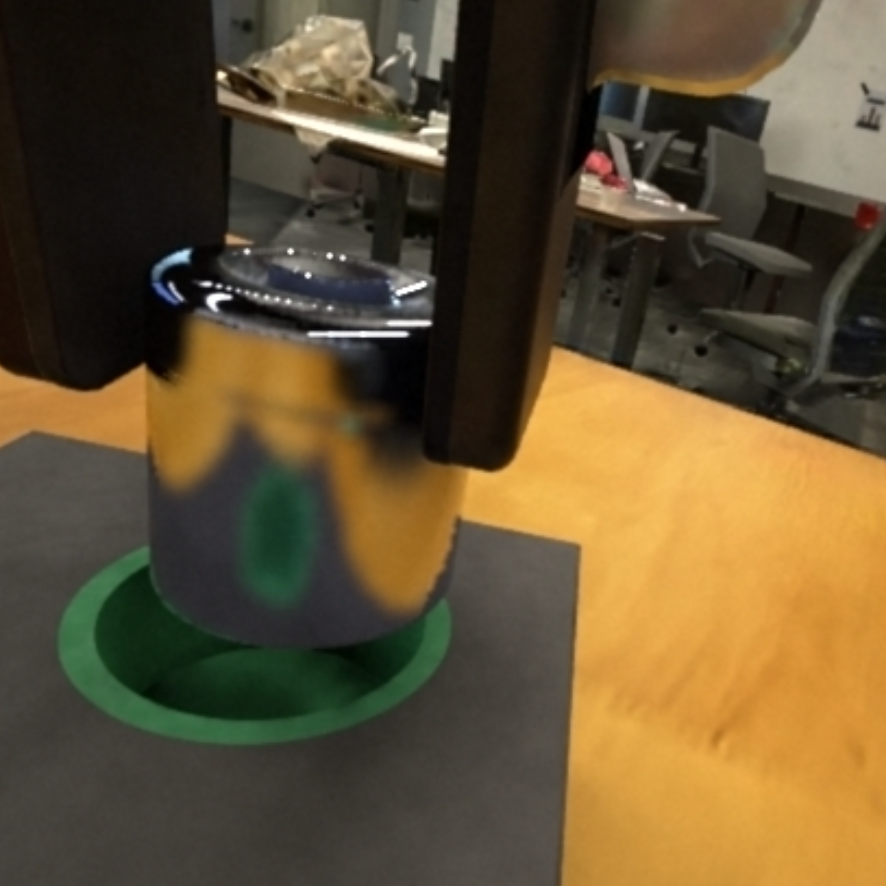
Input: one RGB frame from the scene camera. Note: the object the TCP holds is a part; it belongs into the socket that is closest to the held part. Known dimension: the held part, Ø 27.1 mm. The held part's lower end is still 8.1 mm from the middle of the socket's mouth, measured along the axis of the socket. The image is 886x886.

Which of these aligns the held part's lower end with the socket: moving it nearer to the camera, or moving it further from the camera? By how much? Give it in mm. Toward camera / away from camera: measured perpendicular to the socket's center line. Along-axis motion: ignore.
Further, 3.1 mm
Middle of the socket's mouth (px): (275, 612)
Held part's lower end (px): (312, 564)
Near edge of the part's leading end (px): (307, 652)
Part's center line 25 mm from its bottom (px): (330, 315)
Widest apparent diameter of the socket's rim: 332 px
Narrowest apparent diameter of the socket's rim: 184 px
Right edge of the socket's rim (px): (425, 613)
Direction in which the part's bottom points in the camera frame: [-0.22, 0.90, 0.38]
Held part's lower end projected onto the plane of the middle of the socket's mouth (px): (305, 630)
